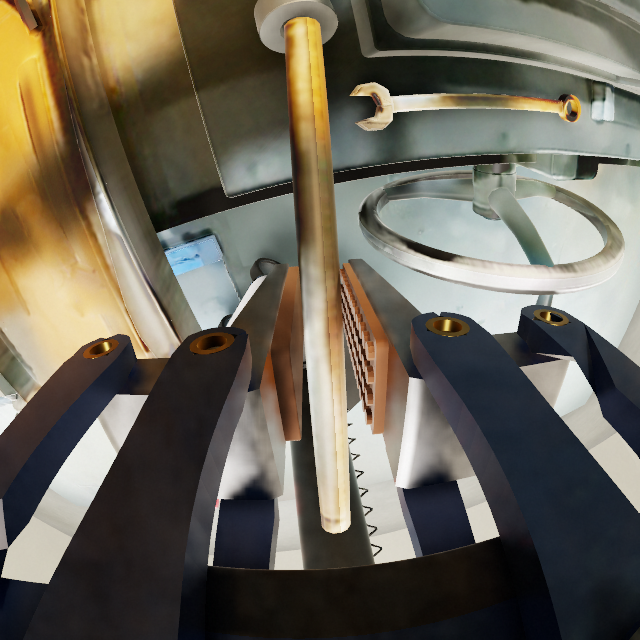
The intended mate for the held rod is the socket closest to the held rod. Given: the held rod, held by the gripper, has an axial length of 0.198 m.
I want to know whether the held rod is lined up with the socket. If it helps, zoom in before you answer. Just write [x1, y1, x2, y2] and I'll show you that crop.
[200, 0, 370, 170]
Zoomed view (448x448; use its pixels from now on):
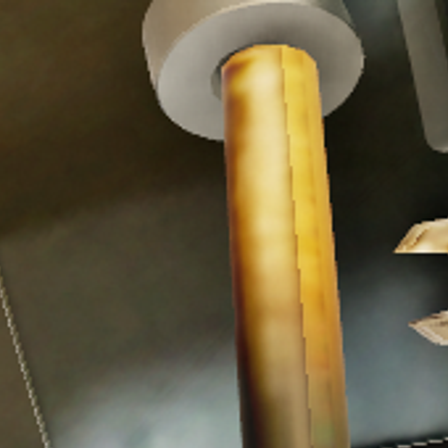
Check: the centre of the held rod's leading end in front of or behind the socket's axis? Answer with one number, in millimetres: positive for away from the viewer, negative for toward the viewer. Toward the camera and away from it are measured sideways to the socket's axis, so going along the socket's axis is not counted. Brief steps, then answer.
Leading end at (268, 72), socket at (261, 76)
Gap along the axis ≈ 4.1 mm
Pushed straight in, it lands at (262, 55)
Its miss has a component of 19.6 px toward the viewer
Scale that way ≈ 4.7 px/mm
Offset = 19.6 / 4.7 = 4.2 mm
Answer: -4.2
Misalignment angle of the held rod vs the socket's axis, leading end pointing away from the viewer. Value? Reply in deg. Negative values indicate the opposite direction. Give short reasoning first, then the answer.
If it were straight, the held rod would be seen about 43° from end-on
It's seen about 50° from end-on
Its tail end leans 50 - 43 = 7° away from the viewer, so its leading end points toward the viewer
Answer: -7
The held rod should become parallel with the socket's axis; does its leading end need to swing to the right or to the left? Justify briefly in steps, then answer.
Leading end at (268, 72)
50 mm back along its center line: (291, 385)
If it were straight, that would be at (363, 352)
The difference has a component of 80.4 px to the left
At about 8.66 px/mm, that's 80.4 / 8.66 = 9.3 mm
Its tail end leans asin(9.3 / 50) = 11° that way, so its leading end points to the right
Answer: left
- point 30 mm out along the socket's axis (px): (310, 218)
